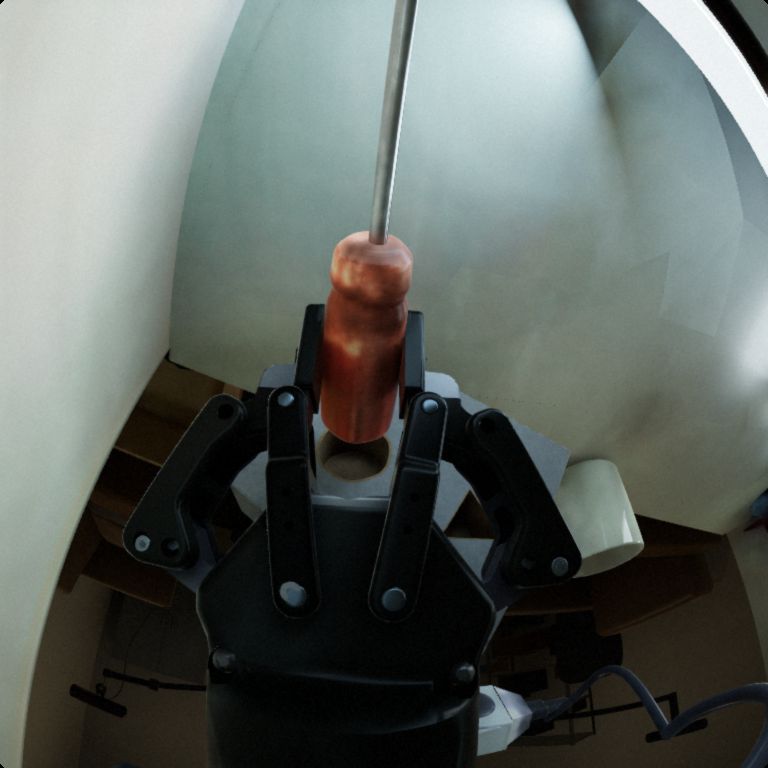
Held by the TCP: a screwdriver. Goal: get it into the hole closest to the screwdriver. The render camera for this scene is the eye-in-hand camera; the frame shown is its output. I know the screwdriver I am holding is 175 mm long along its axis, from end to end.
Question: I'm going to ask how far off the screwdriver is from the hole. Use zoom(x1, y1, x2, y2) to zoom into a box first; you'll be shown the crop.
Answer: zoom(130, 100, 500, 470)
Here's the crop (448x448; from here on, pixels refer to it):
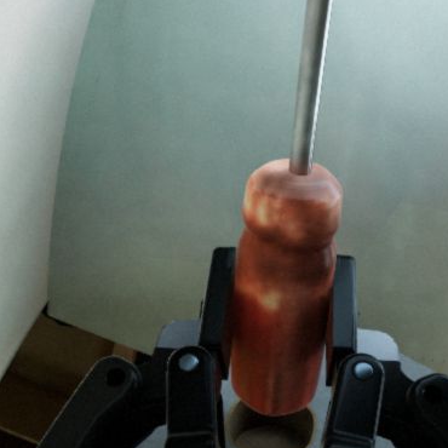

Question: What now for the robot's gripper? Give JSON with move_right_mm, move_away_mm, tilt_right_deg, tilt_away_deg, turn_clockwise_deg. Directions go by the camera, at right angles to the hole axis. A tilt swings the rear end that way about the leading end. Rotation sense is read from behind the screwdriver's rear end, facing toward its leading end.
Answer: {"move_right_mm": -0.2, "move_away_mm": -0.4, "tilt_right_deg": -1, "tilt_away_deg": 1, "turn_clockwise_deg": 0}

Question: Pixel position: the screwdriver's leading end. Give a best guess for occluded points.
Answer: (274, 386)

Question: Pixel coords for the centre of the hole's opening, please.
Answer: (271, 423)

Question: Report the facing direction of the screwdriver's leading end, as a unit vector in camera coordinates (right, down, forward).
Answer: [-0.11, 0.70, 0.70]

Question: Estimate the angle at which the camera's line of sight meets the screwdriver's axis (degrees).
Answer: 39°

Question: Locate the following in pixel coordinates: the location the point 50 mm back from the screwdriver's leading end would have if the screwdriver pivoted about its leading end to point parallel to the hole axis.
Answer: (283, 280)
